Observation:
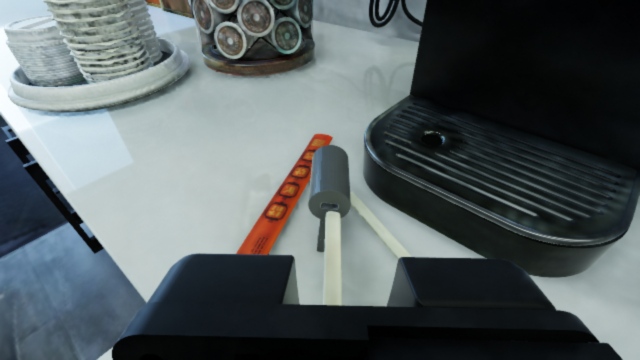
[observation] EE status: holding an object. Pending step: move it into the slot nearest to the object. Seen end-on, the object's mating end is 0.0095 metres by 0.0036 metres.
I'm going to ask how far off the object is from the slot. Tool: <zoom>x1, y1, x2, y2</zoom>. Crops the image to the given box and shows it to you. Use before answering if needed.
<zoom>290, 170, 390, 270</zoom>
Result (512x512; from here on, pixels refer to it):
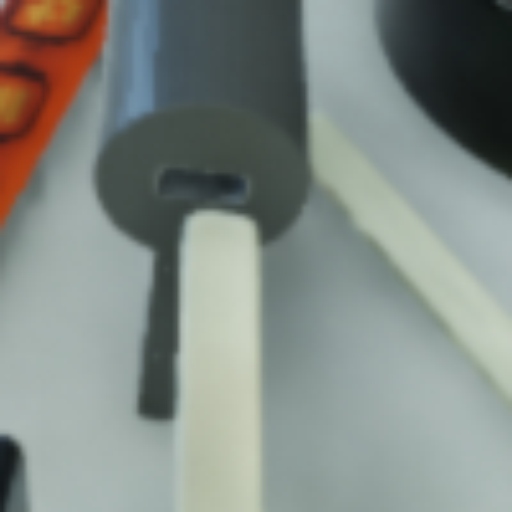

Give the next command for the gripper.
Tilt the object's rear end 6° to the near side, pivoting on its leading end. Shift the object 2.3 mm left and 2.2 mm to the near side. Then push it straight in.

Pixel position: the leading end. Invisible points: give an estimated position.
x=220, y=217

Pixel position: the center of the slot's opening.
x=202, y=186

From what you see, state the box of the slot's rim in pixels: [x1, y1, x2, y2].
[156, 166, 248, 204]

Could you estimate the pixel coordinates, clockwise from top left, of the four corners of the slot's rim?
x=161, y=166, x=248, y=176, x=242, y=204, x=156, y=195

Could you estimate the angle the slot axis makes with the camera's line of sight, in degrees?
45°

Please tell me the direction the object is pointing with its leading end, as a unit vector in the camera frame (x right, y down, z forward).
[0.03, -0.72, 0.69]

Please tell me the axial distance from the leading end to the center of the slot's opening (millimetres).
3.3 mm

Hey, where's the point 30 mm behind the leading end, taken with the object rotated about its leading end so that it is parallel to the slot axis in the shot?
x=219, y=414

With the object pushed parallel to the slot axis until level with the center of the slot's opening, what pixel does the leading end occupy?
x=220, y=198
